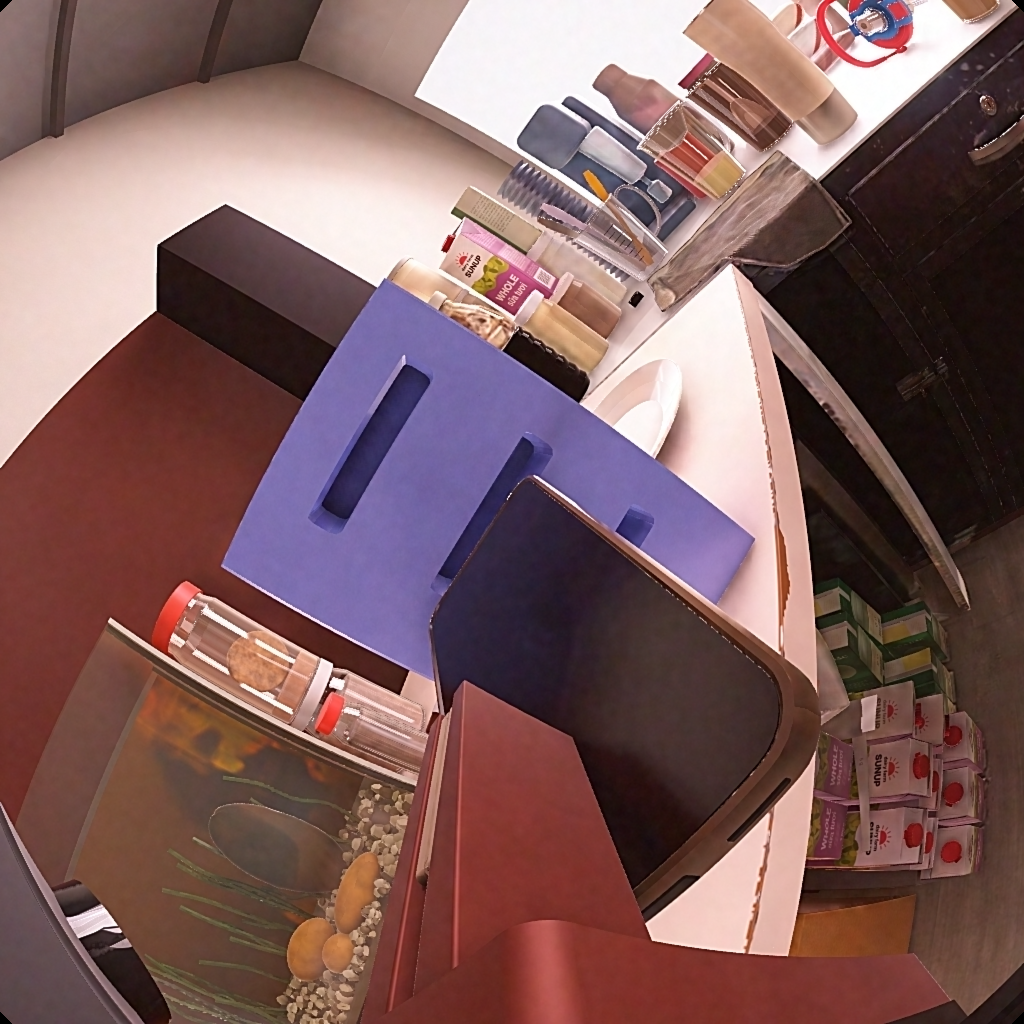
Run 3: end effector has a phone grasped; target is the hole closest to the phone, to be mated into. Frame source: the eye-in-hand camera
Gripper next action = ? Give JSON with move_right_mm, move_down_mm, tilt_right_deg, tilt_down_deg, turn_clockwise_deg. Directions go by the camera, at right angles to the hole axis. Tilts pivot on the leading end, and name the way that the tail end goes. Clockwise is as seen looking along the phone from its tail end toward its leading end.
{"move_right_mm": 6.3, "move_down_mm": -10.5, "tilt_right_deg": 0, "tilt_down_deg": -4, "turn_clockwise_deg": -1}
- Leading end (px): (483, 552)
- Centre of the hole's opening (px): (492, 519)
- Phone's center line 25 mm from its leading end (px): (494, 575)
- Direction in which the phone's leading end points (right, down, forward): [-0.21, -0.25, 0.95]

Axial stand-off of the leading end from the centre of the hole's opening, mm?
Unclear from nearly end-on: probably 7 to 29 mm. A look from the side would settle it.
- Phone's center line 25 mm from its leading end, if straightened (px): (494, 570)
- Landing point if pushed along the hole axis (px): (478, 543)
